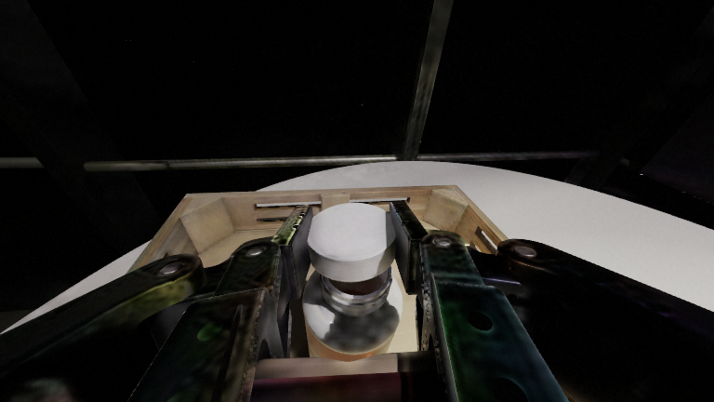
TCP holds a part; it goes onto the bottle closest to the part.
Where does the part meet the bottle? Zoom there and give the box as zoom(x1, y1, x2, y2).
zoom(290, 200, 440, 350)
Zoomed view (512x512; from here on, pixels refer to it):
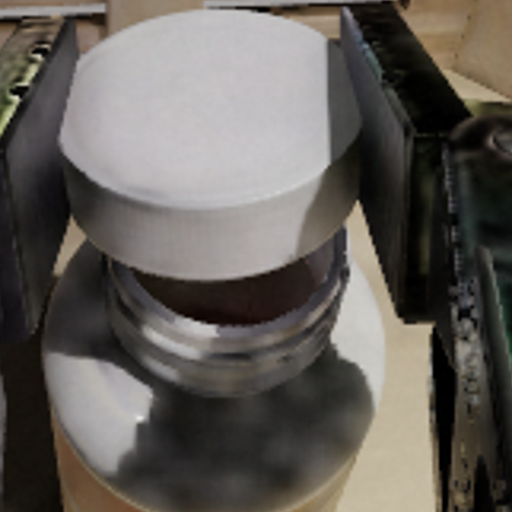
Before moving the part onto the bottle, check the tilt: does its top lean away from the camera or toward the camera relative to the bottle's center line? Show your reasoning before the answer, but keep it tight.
Bottom at (213, 158)
10 mm back along its center line: (209, 100)
If it were straight, that would be at (218, 105)
The difference has a component of 5.0 px away from the camera
At about 5.56 px/mm, that's 5.0 / 5.56 = 0.9 mm
Its top leans asin(0.9 / 10) = 5° that way, so its bottom points toward the camera
Answer: away
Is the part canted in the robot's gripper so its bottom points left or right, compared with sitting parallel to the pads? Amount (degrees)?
0°
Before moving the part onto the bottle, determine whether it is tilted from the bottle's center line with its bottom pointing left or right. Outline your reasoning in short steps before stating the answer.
Bottom at (213, 158)
10 mm back along its center line: (209, 100)
If it were straight, that would be at (218, 105)
The difference has a component of 9.6 px left
At about 7.88 px/mm, that's 9.6 / 7.88 = 1.2 mm
Its top leans asin(1.2 / 10) = 7° that way, so its bottom points right
Answer: right
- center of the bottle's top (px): (228, 222)
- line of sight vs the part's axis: 47°
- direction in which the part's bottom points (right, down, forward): [0.04, 0.86, 0.52]
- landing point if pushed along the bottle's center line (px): (208, 220)
